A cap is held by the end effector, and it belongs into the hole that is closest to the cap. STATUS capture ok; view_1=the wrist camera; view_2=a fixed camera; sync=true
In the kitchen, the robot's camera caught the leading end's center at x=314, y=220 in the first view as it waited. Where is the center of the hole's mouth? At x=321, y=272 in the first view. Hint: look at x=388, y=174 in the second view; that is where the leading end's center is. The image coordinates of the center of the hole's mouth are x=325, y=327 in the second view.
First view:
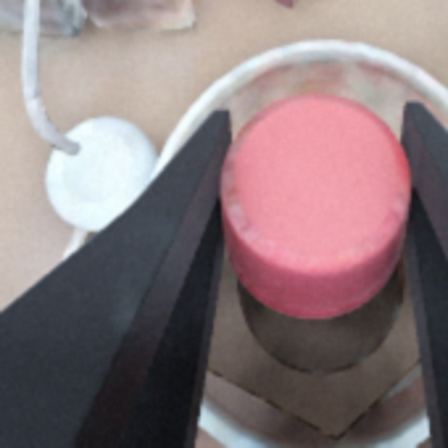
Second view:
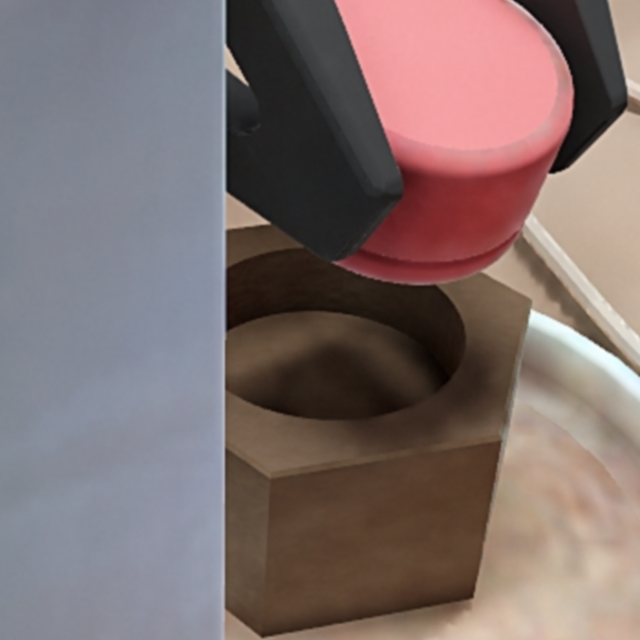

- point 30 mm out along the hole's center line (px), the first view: x=324, y=258
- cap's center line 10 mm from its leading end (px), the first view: x=315, y=193
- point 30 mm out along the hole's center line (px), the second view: x=341, y=118
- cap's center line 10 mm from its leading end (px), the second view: x=414, y=111
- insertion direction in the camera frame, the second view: [-0.01, 0.75, 0.66]
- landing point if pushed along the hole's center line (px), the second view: x=370, y=348
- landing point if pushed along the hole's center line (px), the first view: x=313, y=237
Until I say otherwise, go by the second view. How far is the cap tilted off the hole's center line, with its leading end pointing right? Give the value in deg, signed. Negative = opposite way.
-12
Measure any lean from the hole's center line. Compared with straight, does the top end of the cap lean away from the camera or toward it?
toward
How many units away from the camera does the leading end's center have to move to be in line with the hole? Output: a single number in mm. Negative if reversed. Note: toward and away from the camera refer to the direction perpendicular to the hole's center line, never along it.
3.4
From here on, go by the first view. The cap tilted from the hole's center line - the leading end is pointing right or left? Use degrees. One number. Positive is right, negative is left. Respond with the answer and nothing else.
0
